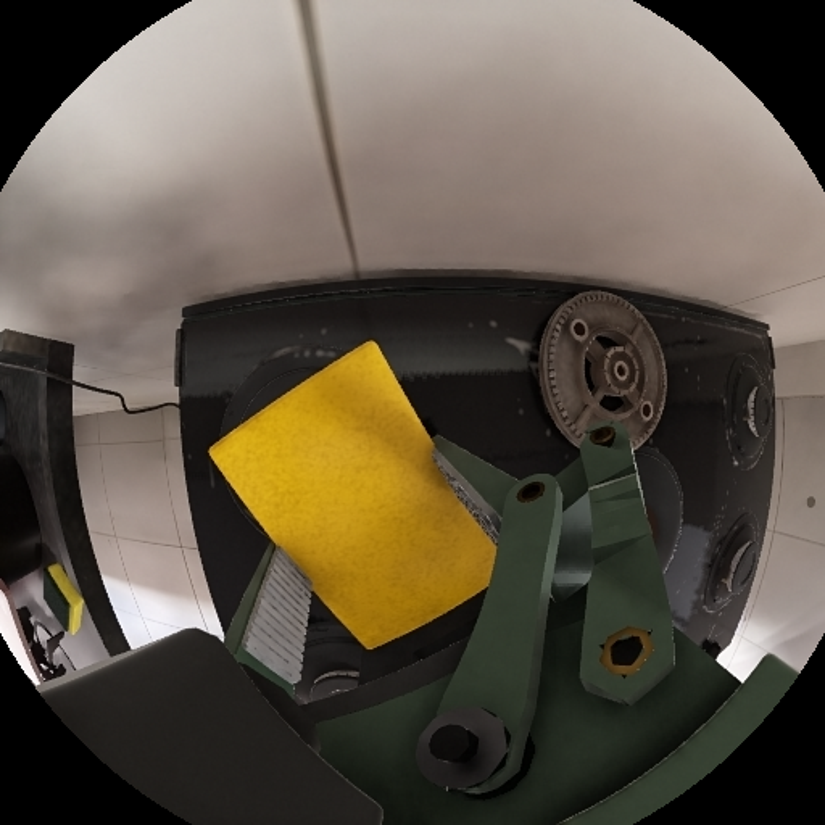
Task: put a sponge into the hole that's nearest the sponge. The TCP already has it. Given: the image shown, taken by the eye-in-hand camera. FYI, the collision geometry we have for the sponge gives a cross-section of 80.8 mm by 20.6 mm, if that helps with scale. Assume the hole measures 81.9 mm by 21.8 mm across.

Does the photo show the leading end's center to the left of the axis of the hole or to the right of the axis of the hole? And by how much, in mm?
Left, 10 mm

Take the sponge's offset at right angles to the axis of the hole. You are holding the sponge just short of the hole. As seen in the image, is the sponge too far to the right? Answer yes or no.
No

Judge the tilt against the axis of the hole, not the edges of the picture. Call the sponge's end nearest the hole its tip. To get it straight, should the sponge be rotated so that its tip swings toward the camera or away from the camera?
Toward the camera

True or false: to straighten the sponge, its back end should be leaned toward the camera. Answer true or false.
false

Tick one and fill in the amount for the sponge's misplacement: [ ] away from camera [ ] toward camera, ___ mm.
Away from camera, 7 mm

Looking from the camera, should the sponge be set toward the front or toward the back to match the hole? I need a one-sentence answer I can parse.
It should be set toward the front.

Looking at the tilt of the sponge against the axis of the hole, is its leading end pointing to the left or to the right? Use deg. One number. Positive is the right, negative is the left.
0

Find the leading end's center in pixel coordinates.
(436, 604)

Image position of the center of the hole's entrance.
(482, 628)

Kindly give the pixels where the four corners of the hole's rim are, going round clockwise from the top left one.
(411, 652), (540, 573), (559, 591), (415, 679)

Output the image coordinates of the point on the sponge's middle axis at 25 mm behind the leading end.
(409, 571)

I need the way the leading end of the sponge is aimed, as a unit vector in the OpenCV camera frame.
[0.52, 0.85, 0.12]

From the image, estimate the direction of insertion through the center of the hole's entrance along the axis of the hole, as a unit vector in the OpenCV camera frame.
[0.55, 0.84, 0.03]

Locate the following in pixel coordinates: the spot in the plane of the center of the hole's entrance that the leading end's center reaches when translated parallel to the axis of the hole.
(461, 634)

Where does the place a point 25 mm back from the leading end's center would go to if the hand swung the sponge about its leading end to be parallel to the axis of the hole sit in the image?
(407, 569)

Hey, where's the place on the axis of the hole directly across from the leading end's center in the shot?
(457, 598)
